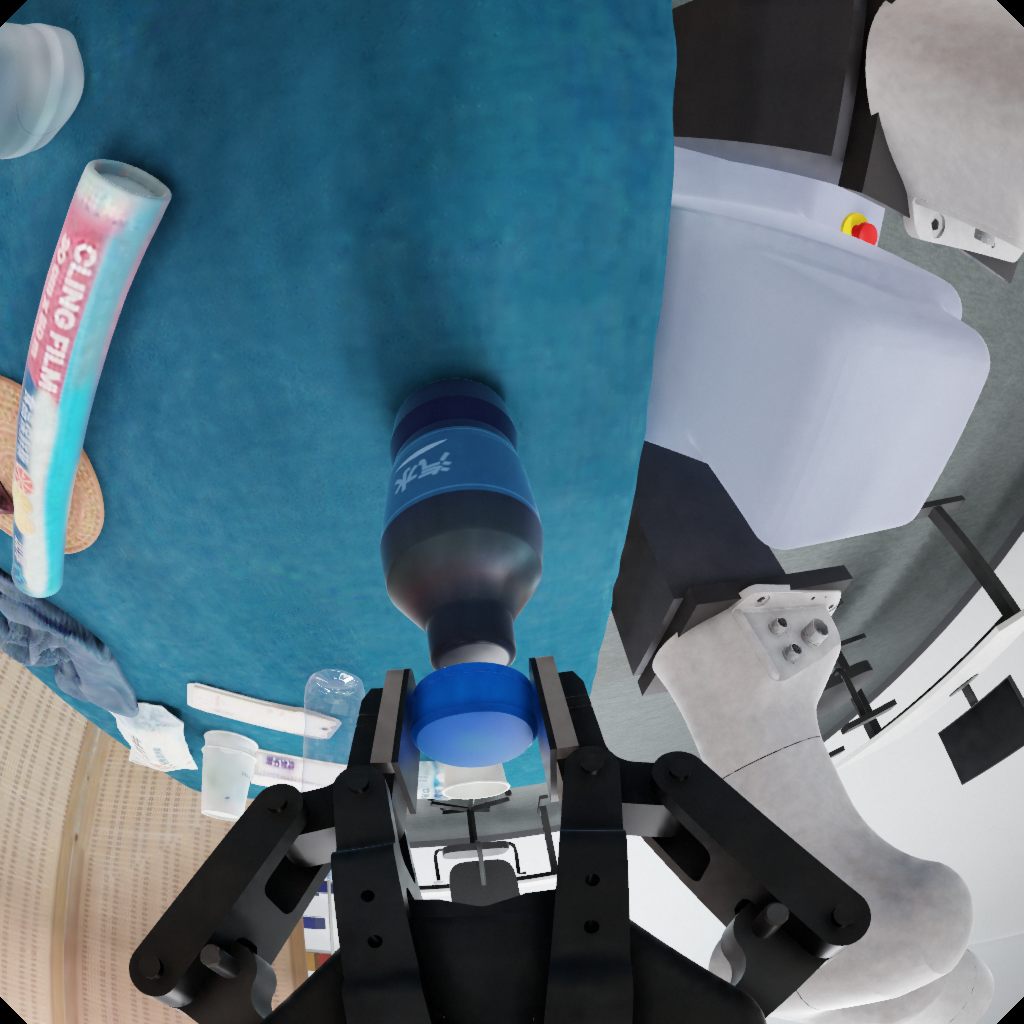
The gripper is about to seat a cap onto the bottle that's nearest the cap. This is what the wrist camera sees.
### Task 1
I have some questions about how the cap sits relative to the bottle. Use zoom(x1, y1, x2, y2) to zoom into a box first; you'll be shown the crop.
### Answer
zoom(340, 570, 600, 830)
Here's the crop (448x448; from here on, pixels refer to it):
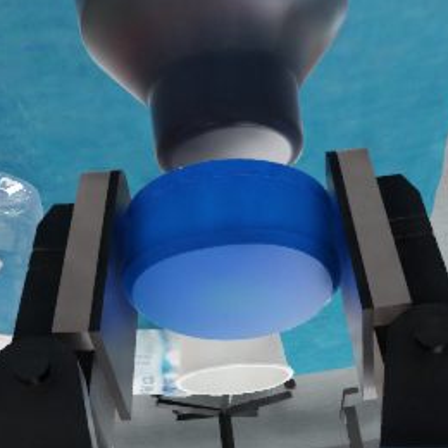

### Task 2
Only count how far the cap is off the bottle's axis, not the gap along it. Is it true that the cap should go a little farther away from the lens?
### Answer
Yes
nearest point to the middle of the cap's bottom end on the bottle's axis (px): (240, 240)

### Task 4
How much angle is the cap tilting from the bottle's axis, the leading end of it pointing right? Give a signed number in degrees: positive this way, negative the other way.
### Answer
2
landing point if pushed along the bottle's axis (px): (219, 136)
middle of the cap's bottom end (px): (229, 220)
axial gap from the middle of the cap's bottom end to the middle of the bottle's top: 16.8 mm
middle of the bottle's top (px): (230, 159)
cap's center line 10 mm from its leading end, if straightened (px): (236, 275)

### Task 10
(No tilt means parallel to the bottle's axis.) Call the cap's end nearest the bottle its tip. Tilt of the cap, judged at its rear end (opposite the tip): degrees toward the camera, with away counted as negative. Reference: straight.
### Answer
11°
